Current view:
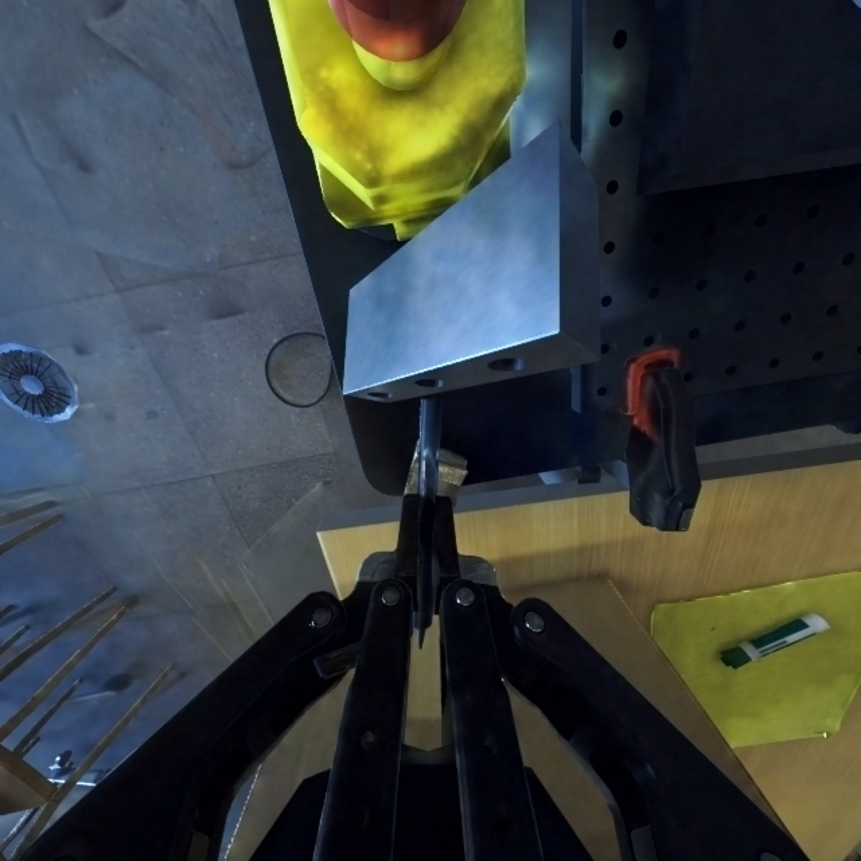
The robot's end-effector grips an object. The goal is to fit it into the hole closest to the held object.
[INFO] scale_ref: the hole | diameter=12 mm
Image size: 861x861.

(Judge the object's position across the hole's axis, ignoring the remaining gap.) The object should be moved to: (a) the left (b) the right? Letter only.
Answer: a
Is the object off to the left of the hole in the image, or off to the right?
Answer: It's off to the right.
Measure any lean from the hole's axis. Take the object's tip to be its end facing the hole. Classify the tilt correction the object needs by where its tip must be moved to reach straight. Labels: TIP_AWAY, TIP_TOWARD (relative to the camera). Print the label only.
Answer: TIP_AWAY
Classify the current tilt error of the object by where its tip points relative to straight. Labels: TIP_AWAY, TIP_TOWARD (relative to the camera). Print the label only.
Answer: TIP_TOWARD
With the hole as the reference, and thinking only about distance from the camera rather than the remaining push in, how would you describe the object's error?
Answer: Further from the camera than the target
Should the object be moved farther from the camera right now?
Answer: No
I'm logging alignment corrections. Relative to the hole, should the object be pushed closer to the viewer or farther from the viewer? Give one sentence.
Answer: It should be pushed closer to the viewer.
